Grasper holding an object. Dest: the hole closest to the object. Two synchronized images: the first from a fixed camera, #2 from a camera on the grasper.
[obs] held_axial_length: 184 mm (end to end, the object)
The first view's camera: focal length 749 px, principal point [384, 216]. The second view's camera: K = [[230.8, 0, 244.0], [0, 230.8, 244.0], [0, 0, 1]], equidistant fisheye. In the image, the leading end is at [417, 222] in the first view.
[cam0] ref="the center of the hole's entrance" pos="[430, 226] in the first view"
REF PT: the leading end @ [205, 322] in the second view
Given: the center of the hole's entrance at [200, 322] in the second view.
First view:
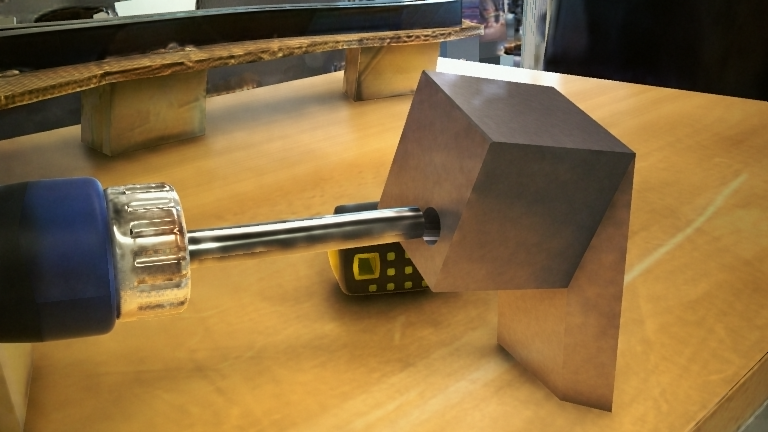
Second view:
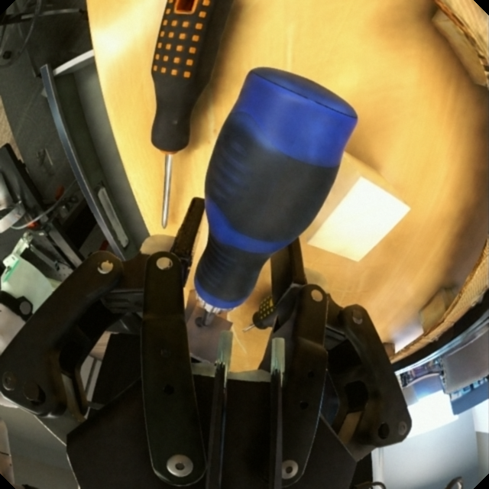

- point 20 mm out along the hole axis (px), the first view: [354, 224]
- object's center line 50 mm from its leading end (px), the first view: [210, 243]
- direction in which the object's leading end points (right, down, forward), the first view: [0.91, -0.09, 0.40]
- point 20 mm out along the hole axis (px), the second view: [201, 317]
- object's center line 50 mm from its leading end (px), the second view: [216, 299]
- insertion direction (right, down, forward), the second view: [-0.24, 0.50, 0.83]
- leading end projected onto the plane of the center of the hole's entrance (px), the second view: [205, 322]
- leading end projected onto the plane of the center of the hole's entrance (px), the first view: [420, 222]
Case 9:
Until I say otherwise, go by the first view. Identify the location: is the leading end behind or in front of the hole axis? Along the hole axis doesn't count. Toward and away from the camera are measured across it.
behind
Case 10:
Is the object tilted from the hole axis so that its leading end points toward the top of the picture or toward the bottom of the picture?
up
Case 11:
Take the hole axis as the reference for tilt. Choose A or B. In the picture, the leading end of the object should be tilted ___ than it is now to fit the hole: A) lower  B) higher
A
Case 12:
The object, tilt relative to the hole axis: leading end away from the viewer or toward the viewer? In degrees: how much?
toward, 4 degrees
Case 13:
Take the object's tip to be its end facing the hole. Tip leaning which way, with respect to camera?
Toward the camera.
